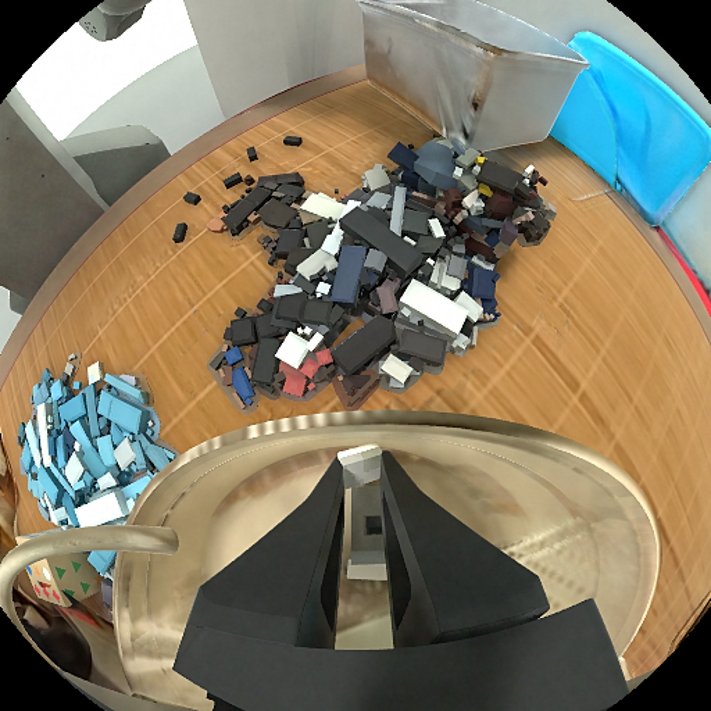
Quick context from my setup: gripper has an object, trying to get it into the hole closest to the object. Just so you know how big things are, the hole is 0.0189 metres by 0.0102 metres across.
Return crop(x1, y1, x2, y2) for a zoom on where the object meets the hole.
crop(240, 400, 430, 590)
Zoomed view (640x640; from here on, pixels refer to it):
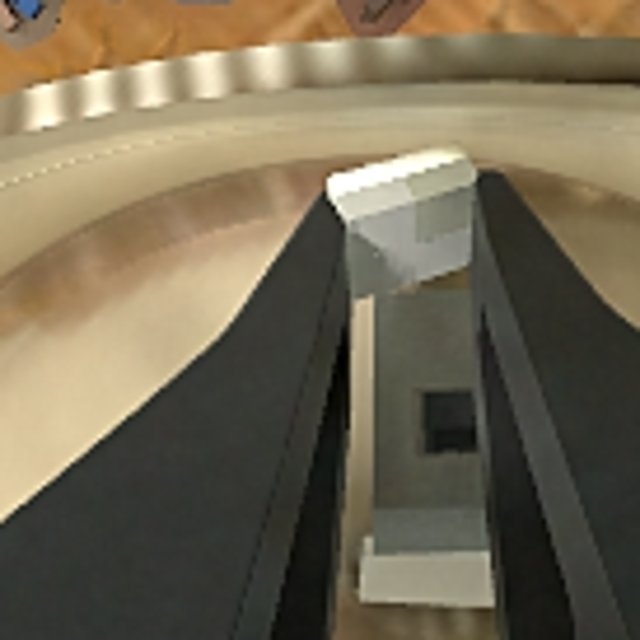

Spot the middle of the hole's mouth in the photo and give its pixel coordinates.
[494, 418]

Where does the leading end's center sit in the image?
[404, 262]

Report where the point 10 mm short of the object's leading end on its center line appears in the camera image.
[404, 209]

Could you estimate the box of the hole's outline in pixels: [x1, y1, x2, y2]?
[421, 385, 570, 451]

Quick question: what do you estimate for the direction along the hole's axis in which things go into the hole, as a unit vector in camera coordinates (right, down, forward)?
[0.01, 0.93, 0.38]

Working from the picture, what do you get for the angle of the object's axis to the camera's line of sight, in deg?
35

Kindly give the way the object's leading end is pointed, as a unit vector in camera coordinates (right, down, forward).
[0.02, 0.85, 0.52]

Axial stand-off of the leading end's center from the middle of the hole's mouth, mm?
28.3 mm

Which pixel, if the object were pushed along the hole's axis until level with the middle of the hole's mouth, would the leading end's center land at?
[404, 404]

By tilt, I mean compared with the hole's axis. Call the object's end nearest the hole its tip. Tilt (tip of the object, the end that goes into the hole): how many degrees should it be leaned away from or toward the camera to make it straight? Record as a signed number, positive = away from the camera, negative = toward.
-9°

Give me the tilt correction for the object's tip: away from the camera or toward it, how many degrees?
Toward the camera, 9°

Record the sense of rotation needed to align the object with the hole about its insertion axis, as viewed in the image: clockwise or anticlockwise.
clockwise

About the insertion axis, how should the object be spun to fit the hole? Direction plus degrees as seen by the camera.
CW 20°

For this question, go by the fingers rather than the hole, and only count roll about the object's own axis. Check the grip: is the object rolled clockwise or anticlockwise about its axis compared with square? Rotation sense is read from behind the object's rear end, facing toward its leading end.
Anticlockwise

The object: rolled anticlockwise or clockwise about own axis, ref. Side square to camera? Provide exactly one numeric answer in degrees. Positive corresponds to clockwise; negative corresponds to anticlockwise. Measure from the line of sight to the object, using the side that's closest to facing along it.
-20

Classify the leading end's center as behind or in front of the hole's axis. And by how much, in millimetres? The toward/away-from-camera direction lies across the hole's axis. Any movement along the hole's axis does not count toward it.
1.9 mm behind

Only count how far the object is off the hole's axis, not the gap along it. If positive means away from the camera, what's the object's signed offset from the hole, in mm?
+1.9 mm

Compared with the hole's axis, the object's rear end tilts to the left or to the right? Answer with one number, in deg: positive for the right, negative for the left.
0

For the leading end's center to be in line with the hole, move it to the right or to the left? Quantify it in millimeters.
12.0 mm right

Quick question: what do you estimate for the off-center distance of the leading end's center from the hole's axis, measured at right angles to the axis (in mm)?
12.1
